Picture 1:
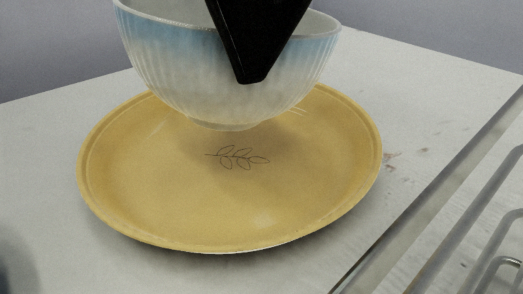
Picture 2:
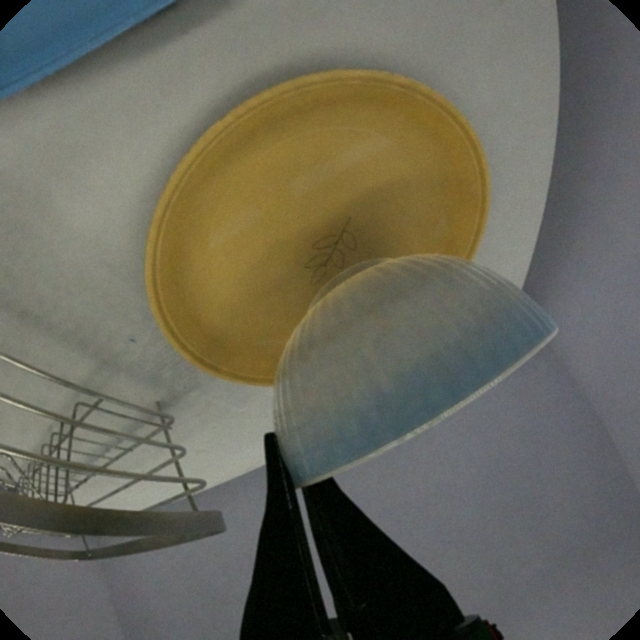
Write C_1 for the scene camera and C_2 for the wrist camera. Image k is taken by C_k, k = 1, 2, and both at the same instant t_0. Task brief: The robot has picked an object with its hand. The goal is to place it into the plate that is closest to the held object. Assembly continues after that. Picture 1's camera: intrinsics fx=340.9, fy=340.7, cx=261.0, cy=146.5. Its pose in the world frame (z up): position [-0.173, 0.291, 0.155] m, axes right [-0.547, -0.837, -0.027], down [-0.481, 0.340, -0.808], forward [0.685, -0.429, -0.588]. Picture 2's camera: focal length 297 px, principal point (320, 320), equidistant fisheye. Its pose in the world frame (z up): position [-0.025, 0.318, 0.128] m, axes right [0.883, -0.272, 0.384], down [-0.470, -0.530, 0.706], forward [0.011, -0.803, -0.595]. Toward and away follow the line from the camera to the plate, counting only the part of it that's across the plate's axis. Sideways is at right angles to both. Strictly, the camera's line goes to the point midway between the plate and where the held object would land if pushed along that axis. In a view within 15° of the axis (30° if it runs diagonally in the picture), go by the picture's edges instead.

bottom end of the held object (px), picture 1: (223, 113)
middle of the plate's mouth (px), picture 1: (231, 130)
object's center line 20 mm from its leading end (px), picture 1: (226, 83)
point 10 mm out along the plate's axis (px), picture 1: (230, 117)
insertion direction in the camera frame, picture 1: [0.03, 0.81, 0.59]
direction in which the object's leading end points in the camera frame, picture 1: [-0.13, 0.85, 0.50]
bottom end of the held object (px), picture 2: (356, 295)
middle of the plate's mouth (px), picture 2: (350, 275)
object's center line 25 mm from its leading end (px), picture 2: (384, 340)
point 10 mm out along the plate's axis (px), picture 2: (359, 288)
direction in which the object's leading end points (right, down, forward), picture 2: [-0.42, -0.79, 0.44]
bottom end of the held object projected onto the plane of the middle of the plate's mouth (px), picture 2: (339, 271)
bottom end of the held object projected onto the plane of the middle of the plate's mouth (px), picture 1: (226, 137)
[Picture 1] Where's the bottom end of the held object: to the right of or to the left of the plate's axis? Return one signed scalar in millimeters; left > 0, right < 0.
4.1
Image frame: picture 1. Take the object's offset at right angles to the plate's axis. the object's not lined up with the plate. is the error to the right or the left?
to the left
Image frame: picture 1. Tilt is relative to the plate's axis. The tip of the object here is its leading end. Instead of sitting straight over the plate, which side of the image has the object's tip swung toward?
Left
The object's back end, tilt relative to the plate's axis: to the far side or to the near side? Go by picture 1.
far side
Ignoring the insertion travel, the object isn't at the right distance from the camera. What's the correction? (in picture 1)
Move it farther from the camera.
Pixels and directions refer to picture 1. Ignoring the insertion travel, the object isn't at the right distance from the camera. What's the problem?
It's too close to the camera.
